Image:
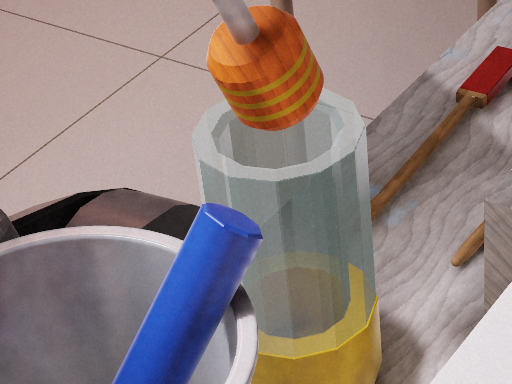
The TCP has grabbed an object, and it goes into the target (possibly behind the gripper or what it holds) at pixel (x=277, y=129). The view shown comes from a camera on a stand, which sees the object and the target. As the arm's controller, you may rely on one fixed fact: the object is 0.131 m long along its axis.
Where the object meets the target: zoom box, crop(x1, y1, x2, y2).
crop(160, 0, 430, 270)
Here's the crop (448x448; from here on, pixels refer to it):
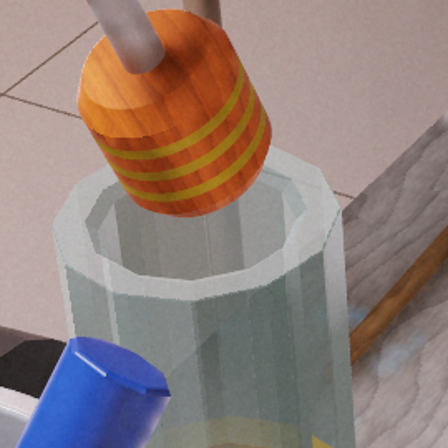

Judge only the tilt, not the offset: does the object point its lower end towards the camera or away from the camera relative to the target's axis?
Away

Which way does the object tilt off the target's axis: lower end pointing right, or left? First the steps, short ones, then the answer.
Lower end at (204, 167)
30 mm back along its center line: (134, 39)
If it were straight, that would be at (187, 4)
The difference has a component of 56.7 px left
At about 6.52 px/mm, that's 56.7 / 6.52 = 8.7 mm
Its rear end leans asin(8.7 / 30) = 17° that way, so its lower end points right
Answer: Right

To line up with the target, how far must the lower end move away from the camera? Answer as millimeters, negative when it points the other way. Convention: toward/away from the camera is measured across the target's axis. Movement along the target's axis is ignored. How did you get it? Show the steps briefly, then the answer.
Lower end at (204, 167), target at (195, 215)
Gap along the axis ≈ 6.4 mm
Pushed straight in, it lands at (207, 200)
Its miss has a component of 13.3 px away from the camera
Scale that way ≈ 3.4 px/mm
Offset = 13.3 / 3.4 = 3.9 mm
Answer: -3.9

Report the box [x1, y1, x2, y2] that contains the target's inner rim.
[88, 157, 302, 278]

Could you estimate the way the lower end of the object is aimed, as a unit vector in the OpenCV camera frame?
[0.37, 0.60, 0.70]

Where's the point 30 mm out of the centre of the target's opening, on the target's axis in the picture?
(178, 54)

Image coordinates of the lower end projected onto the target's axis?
(191, 182)
